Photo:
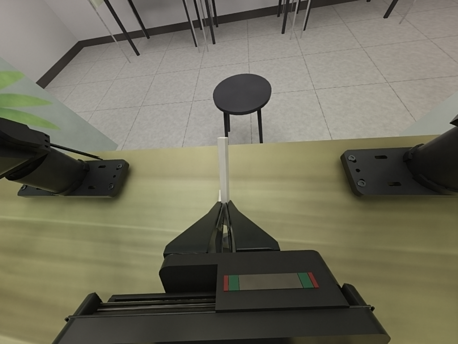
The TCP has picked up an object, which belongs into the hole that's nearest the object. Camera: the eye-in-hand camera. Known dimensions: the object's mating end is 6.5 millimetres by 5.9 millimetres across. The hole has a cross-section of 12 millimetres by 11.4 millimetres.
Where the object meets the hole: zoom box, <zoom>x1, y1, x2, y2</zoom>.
<zoom>180, 180, 280, 280</zoom>
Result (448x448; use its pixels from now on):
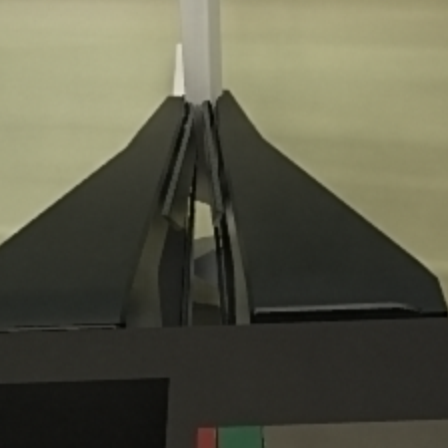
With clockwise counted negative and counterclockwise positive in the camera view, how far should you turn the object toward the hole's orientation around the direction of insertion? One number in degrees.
-19°
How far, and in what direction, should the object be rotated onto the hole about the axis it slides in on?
19 degrees clockwise
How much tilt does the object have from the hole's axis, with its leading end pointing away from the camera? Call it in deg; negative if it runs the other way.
13
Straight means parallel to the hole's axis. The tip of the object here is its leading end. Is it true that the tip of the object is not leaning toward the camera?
Yes
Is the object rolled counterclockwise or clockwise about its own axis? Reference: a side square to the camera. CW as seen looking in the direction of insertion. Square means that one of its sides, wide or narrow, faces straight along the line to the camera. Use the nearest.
Clockwise
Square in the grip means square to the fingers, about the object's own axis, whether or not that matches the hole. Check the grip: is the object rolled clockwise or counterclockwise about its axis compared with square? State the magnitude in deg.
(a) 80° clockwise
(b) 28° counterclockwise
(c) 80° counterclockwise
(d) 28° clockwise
d
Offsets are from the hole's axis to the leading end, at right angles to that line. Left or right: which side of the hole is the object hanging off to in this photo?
left
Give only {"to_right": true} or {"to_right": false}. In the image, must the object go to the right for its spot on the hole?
{"to_right": true}
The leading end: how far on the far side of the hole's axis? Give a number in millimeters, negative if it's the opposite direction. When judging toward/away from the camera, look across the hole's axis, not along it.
11
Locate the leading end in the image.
(208, 196)
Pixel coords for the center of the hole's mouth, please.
(219, 266)
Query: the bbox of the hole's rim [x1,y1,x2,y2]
[181, 245, 258, 290]
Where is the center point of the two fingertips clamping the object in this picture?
(204, 124)
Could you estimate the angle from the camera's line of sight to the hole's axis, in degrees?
59°
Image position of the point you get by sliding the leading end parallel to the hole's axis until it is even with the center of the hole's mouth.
(210, 240)
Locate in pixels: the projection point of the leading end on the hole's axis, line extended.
(217, 219)
